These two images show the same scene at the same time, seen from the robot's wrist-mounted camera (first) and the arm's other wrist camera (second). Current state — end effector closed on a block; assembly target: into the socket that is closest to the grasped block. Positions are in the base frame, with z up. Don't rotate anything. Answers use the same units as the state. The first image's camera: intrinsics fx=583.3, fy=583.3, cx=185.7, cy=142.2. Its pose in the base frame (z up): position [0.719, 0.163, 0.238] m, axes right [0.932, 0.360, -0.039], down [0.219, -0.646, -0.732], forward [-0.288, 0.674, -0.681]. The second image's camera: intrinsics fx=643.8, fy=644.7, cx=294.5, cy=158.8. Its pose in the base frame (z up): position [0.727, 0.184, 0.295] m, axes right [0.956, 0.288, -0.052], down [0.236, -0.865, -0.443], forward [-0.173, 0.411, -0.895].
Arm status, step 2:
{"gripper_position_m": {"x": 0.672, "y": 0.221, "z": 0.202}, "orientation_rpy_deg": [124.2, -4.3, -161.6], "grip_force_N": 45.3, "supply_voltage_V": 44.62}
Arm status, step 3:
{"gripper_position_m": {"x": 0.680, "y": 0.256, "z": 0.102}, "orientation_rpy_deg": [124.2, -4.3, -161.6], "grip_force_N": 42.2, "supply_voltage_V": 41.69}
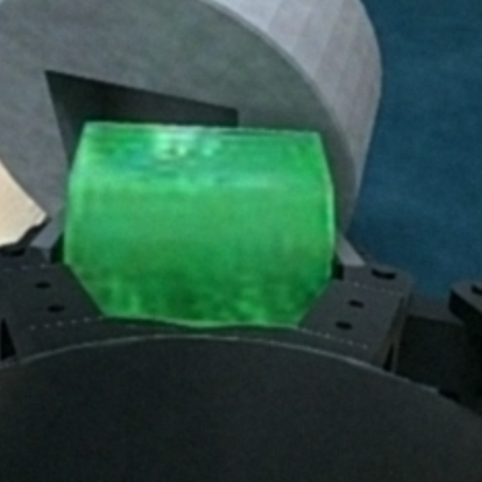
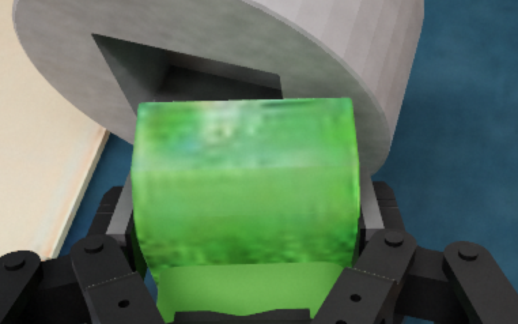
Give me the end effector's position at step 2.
{"x": 0.672, "y": 0.221, "z": 0.202}
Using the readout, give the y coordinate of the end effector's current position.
0.256 m
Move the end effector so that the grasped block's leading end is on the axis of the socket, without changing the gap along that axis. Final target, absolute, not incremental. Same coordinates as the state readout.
{"x": 0.656, "y": 0.256, "z": 0.099}
